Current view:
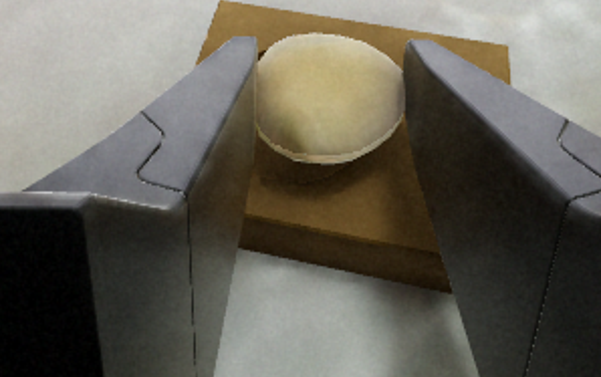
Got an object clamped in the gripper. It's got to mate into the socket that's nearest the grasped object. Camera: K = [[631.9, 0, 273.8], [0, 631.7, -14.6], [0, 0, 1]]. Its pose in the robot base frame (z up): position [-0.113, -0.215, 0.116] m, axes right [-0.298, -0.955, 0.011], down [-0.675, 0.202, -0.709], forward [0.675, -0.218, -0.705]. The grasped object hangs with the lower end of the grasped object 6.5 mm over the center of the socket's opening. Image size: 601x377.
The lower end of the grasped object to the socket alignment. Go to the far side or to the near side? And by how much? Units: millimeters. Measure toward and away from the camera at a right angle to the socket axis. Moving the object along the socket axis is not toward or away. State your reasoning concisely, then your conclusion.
Leading end at (325, 110), socket at (299, 109)
Gap along the axis ≈ 6.5 mm
Pushed straight in, it lands at (322, 130)
Its miss has a component of 18.1 px to the near side
Scale that way ≈ 4.52 px/mm
Offset = 18.1 / 4.52 = 4.0 mm
=> Far side, 4.0 mm
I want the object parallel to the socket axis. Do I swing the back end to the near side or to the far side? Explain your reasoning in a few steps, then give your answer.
If it were straight, the object would be seen about 34° from end-on
It's seen about 42° from end-on
Its back end leans 42 - 34 = 8° to the far side, so its leading end points to the near side
=> Near side
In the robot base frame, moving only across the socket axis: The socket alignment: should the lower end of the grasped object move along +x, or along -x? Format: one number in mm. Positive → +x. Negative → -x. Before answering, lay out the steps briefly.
Move right ≈ -4.7 mm, along [-0.41, -0.91, 0.00]
Move to the far side ≈ 4.0 mm, along [0.91, -0.41, 0.00]
x: -4.7 × -0.41 + 4.0 × 0.91 = 5.6 mm
=> 5.6
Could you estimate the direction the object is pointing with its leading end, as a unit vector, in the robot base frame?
[-0.14, 0.04, -0.99]
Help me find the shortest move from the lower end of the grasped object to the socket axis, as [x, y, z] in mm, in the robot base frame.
[5.6, 2.6, 0.0]
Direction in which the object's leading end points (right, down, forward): [-0.01, 0.80, 0.60]
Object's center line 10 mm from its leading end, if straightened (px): (329, 76)
